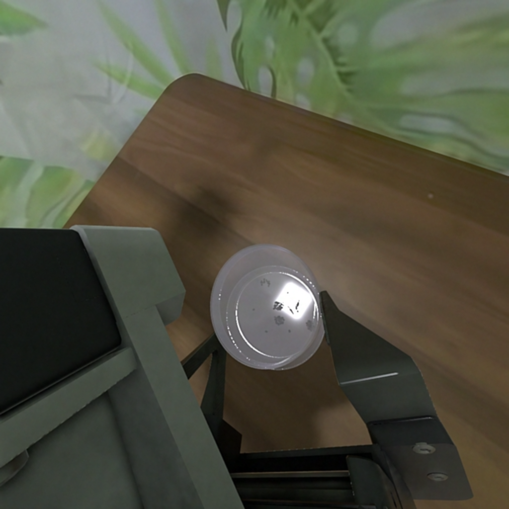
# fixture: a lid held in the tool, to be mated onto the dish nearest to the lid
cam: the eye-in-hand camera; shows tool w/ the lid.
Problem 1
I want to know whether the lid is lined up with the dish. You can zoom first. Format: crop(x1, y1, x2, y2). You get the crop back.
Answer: crop(160, 190, 380, 410)
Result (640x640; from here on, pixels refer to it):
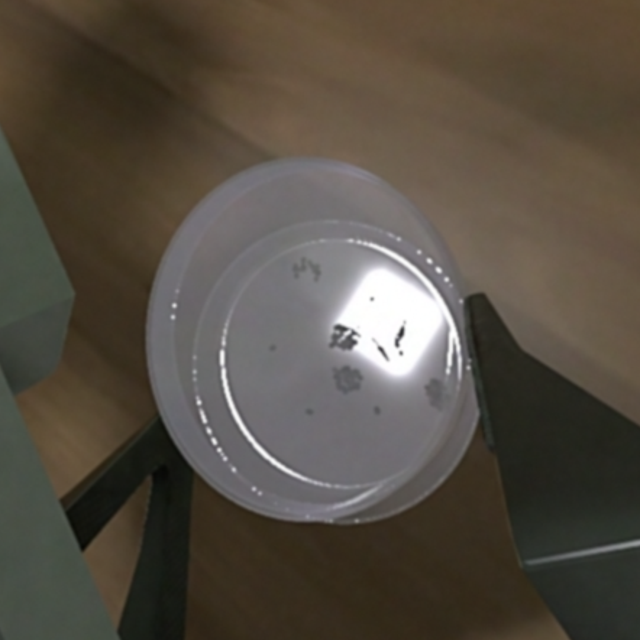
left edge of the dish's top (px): (191, 359)
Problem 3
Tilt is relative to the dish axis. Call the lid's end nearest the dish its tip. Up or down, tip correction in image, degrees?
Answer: Up 3°
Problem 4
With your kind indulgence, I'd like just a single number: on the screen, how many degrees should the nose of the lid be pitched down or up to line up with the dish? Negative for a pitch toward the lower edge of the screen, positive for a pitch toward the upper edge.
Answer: +3°
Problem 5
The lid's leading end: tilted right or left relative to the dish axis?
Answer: right
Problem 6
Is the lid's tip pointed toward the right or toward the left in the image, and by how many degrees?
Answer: Toward the right, 16°
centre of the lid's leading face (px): (301, 324)
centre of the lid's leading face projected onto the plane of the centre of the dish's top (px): (310, 322)
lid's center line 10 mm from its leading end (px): (285, 323)
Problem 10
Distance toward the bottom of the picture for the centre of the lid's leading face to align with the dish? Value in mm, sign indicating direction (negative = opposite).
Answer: +12
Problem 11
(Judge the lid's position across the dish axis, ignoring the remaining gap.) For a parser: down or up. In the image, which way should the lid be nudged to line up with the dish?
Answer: down
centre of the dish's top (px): (329, 363)
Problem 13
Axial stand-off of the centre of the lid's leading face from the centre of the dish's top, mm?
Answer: Can't tell exactly when looking along the axis: roughly 9 to 28 mm. A side view would help.
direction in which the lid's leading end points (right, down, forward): [0.47, 0.23, 0.85]
